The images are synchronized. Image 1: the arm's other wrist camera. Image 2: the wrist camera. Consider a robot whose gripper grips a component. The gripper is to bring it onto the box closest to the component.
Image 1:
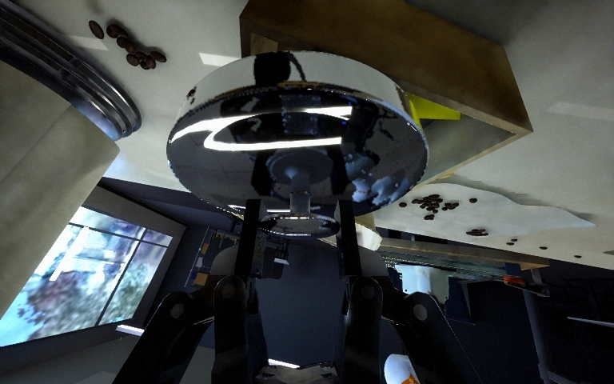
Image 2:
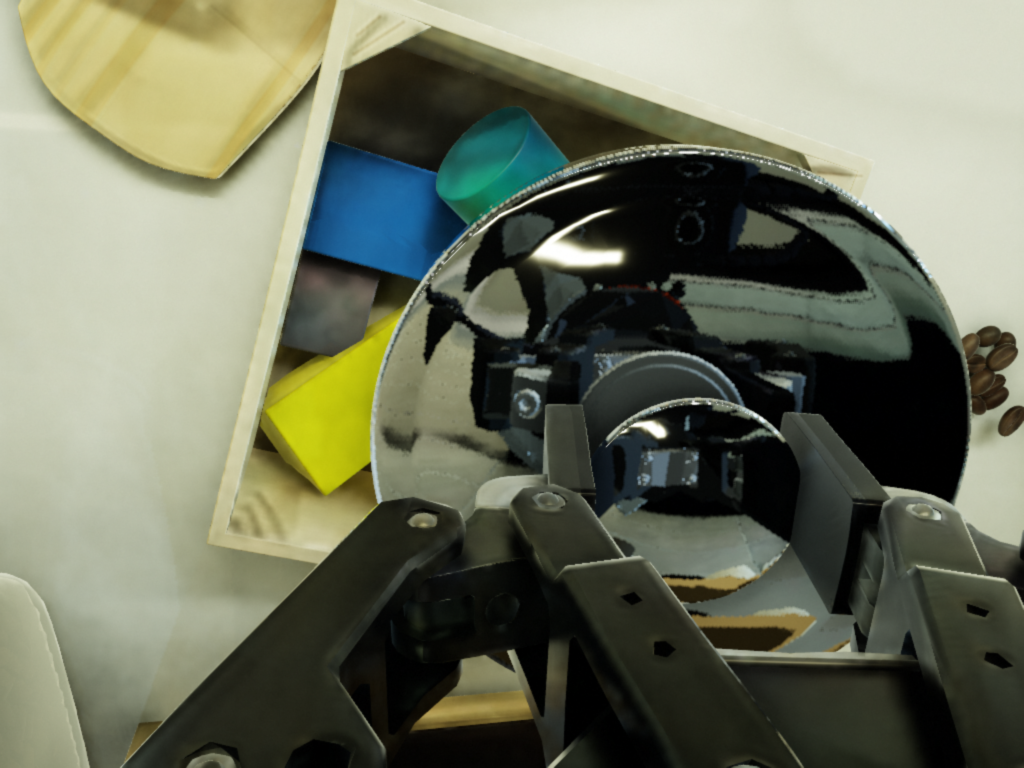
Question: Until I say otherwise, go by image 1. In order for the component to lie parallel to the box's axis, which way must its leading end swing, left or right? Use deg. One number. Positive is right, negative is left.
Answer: 10.7
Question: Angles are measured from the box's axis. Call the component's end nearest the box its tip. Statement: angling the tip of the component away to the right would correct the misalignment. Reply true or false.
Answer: true
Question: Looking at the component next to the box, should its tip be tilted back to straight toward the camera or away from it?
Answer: Its tip should be tilted back toward the camera.
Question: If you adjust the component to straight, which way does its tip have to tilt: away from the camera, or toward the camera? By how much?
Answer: Toward the camera, 2.5 degrees
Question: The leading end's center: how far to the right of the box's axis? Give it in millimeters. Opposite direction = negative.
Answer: -24.2
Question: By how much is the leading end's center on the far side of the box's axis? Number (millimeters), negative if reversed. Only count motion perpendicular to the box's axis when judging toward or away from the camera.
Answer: -14.1
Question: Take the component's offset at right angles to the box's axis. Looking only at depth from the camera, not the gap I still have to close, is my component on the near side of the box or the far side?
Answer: It's on the near side.
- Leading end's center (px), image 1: (300, 165)
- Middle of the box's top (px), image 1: (339, 161)
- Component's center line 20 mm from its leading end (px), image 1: (300, 195)
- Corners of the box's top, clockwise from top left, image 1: (235, 12), (535, 131), (373, 211), (247, 176)
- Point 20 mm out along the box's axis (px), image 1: (336, 187)
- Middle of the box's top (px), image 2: (544, 350)
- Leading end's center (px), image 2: (656, 430)
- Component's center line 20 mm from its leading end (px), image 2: (671, 464)
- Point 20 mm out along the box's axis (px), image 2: (564, 372)
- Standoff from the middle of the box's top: 16.6 mm
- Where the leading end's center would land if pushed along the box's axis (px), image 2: (634, 409)
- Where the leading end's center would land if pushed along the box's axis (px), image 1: (305, 143)
